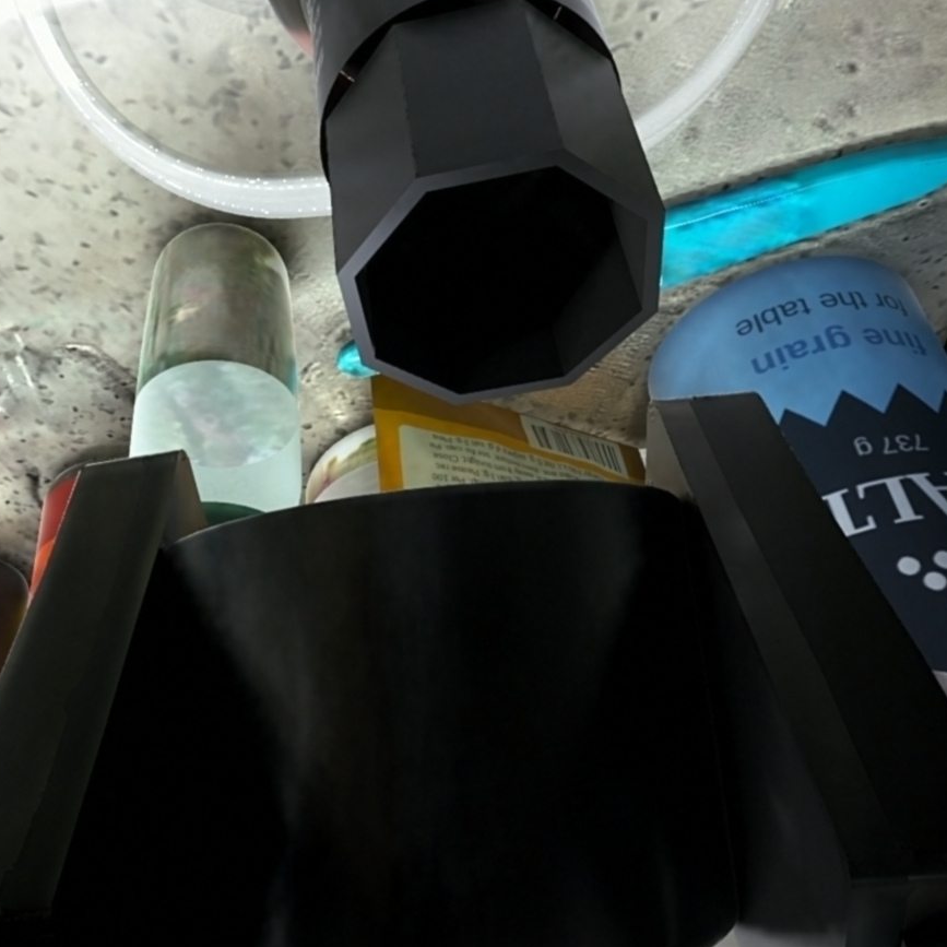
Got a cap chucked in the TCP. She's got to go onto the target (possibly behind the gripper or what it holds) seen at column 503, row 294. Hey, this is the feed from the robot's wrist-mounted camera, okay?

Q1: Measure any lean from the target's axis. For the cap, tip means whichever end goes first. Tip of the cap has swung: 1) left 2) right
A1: 2
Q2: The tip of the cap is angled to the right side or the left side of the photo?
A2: It is angled to the right side.
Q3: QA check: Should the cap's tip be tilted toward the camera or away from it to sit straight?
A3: The tip should be tilted 24° away from the camera.
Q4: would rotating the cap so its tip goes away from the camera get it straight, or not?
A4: yes
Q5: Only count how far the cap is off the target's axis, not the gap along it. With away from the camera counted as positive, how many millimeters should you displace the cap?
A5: 6 mm
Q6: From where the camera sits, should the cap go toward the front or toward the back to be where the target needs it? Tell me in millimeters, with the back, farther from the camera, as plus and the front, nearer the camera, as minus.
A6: +6 mm
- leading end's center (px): (414, 538)
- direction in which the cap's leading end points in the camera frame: [-0.09, -0.98, 0.19]
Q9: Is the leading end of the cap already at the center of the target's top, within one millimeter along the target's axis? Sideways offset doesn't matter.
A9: no
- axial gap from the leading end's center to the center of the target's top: 28 mm
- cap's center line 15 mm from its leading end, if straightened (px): (438, 751)
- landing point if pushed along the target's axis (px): (383, 261)
